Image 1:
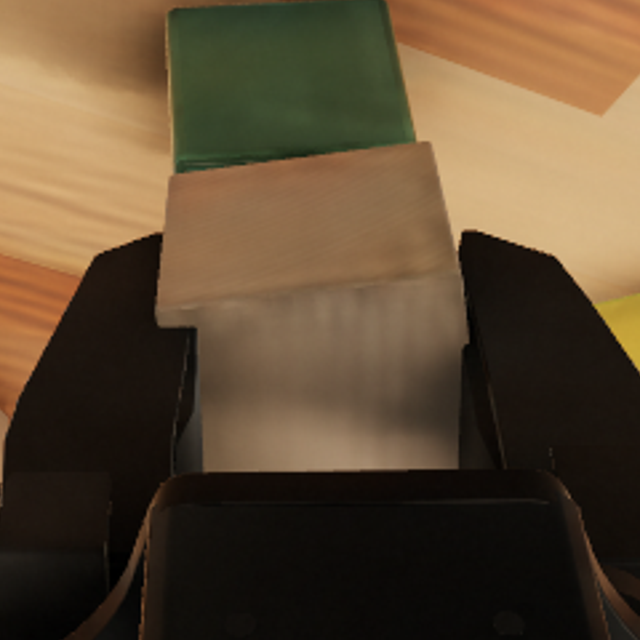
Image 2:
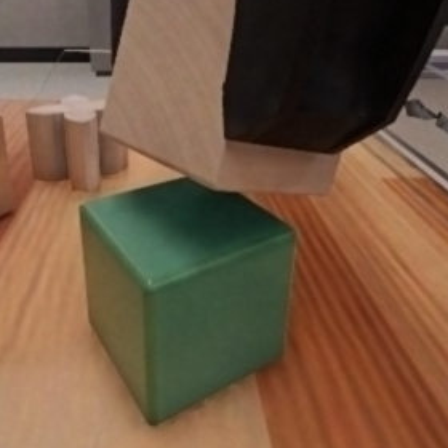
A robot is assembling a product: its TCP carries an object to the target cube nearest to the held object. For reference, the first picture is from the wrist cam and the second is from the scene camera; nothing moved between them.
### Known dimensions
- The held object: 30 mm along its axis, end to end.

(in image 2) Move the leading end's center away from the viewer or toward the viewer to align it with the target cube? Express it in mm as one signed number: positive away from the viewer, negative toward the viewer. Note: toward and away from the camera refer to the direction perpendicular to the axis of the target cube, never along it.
-1.5
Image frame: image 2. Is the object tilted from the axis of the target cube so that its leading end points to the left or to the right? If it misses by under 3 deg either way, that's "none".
Left
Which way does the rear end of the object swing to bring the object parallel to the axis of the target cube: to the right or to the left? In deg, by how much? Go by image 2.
Left, 14 deg
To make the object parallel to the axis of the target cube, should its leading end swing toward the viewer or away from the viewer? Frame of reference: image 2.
Away
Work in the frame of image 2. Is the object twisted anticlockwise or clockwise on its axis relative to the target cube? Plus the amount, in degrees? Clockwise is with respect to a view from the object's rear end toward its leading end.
Anticlockwise, 8 deg
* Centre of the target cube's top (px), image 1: (295, 238)
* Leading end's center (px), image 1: (315, 265)
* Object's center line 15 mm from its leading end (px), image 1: (320, 335)
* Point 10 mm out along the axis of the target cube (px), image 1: (303, 302)
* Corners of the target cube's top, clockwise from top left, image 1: (174, 160), (421, 148), (404, 309), (180, 320)
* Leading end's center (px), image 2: (212, 165)
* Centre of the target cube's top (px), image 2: (182, 214)
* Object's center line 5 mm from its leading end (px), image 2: (219, 137)
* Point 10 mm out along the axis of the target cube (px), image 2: (183, 162)
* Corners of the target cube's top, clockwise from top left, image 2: (75, 201), (206, 168), (301, 229), (144, 287)
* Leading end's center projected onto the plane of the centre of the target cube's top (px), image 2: (210, 210)
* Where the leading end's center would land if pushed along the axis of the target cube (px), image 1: (307, 210)
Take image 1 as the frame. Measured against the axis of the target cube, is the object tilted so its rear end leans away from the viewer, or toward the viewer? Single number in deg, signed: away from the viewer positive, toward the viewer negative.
-19
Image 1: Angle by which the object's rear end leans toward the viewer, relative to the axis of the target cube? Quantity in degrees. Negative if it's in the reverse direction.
19
